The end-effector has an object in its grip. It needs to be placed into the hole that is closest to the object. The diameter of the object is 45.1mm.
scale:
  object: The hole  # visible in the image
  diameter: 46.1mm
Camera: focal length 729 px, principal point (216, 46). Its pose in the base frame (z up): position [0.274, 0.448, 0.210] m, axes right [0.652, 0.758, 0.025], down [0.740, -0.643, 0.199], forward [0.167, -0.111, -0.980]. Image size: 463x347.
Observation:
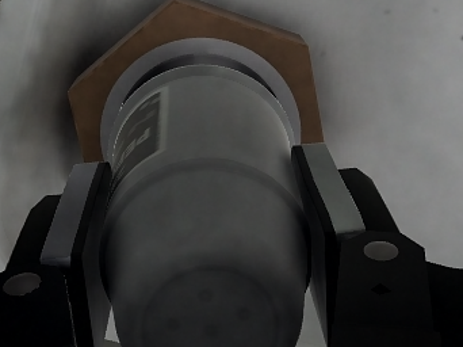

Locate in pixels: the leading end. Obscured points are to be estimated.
(201, 153)

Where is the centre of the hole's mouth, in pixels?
(201, 136)

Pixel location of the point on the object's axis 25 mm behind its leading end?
(203, 195)

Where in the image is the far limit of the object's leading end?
(203, 239)

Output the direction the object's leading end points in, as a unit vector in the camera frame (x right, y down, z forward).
[-0.03, -0.21, 0.98]

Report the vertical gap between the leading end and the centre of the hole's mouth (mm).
20.7

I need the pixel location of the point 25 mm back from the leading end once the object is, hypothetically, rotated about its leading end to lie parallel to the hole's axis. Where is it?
(202, 194)

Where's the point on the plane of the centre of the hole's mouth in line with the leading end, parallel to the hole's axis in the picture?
(201, 127)

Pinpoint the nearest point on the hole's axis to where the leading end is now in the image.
(201, 163)

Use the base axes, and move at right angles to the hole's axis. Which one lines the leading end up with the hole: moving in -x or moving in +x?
+x

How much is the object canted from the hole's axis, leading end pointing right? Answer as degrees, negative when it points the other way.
-1

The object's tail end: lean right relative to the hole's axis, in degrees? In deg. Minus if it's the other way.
1

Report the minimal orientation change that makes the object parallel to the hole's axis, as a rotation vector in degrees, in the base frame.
[0, -1, 0]

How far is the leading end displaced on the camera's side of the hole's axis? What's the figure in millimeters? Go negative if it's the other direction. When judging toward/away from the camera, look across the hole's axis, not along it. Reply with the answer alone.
2.5

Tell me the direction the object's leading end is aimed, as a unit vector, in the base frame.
[-0.01, 0.00, -1.00]
